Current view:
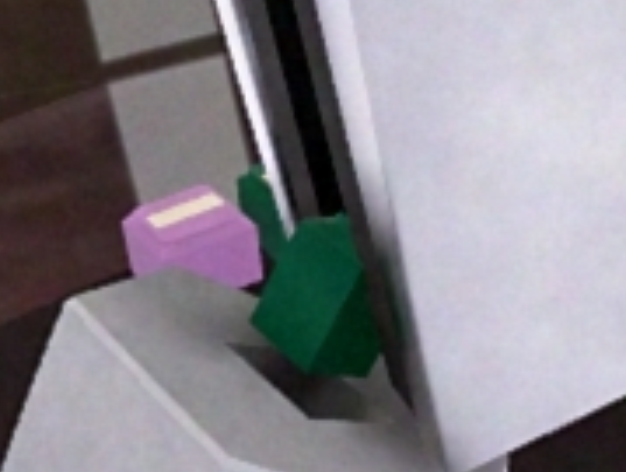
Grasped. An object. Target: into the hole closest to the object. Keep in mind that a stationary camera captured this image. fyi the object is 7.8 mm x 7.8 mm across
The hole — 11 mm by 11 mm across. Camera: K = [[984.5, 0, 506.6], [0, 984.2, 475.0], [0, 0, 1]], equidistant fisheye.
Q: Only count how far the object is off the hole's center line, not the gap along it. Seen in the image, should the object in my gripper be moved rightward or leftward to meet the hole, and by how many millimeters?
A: Rightward, 1.5 mm
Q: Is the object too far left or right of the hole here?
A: left
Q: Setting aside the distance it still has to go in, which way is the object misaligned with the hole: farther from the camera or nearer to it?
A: Farther
